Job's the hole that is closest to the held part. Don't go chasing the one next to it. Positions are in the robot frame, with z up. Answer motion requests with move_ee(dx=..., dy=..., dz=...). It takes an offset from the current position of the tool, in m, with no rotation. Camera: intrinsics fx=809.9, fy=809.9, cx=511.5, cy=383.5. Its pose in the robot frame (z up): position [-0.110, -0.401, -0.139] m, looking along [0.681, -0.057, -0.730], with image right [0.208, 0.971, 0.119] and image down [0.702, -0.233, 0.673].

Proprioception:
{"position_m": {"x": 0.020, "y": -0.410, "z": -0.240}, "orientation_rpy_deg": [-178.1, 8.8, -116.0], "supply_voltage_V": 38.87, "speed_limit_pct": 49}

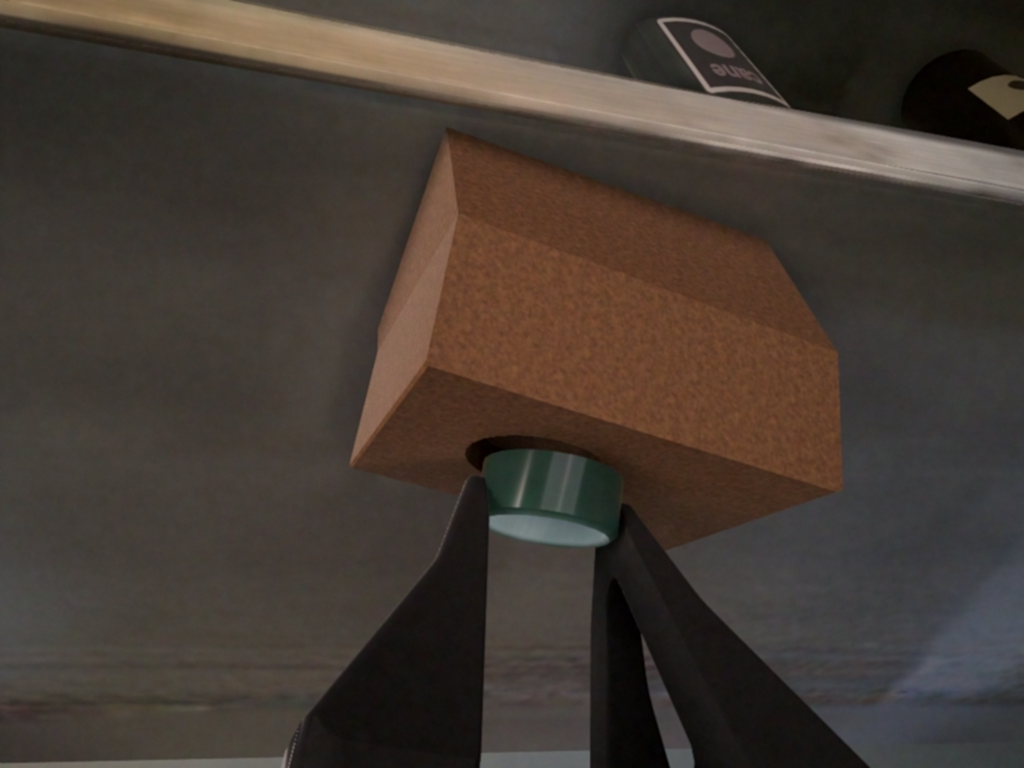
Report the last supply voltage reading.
38.87 V

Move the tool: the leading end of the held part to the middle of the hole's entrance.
move_ee(dx=0.002, dy=-0.003, dz=-0.005)
